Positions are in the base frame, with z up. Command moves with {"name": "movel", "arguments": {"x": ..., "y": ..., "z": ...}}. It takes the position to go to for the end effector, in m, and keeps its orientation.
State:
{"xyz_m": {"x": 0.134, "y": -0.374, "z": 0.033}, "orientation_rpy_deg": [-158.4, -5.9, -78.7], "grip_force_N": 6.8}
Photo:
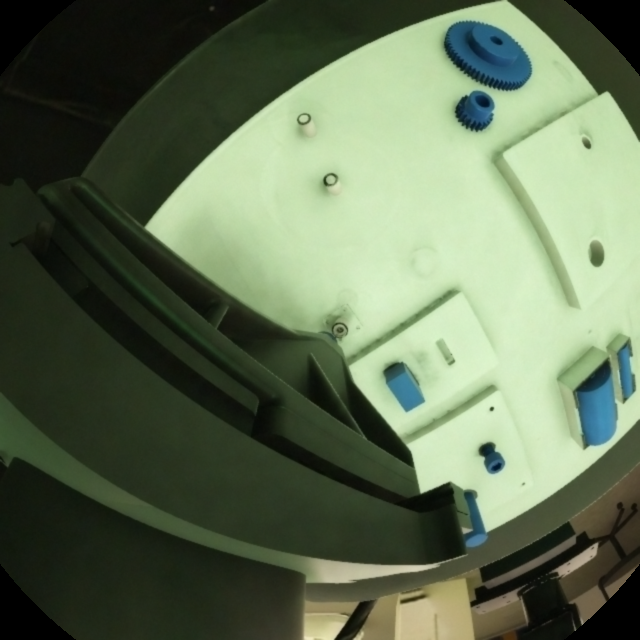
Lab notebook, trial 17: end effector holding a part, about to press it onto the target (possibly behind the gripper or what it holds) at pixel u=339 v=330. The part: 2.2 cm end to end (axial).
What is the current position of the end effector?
{"x": 0.134, "y": -0.374, "z": 0.033}
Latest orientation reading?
[-158.4, -5.9, -78.7]
